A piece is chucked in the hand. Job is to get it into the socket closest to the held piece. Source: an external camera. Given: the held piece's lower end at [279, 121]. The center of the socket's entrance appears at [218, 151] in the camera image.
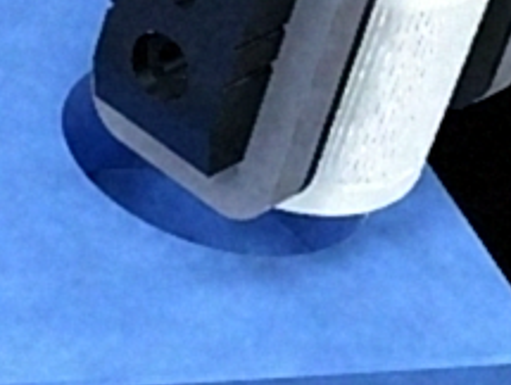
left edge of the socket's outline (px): [66, 97]
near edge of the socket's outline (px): [186, 240]
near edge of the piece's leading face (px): [251, 201]
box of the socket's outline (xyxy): [61, 54, 372, 256]
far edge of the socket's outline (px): [248, 70]
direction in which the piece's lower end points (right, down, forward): [-0.27, 0.79, 0.55]
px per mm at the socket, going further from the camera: 5.6
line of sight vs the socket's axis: 56.1 degrees
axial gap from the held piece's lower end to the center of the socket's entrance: 8.1 mm
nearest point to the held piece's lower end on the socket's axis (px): [241, 86]
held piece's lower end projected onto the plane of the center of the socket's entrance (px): [255, 186]

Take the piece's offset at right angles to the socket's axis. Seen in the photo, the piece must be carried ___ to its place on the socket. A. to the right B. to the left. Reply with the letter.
B

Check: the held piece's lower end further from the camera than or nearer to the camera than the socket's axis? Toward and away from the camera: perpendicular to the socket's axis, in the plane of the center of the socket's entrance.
nearer

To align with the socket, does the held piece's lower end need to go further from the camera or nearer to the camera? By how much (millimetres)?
further, 3.5 mm

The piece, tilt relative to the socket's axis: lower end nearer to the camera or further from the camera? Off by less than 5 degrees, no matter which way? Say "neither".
neither
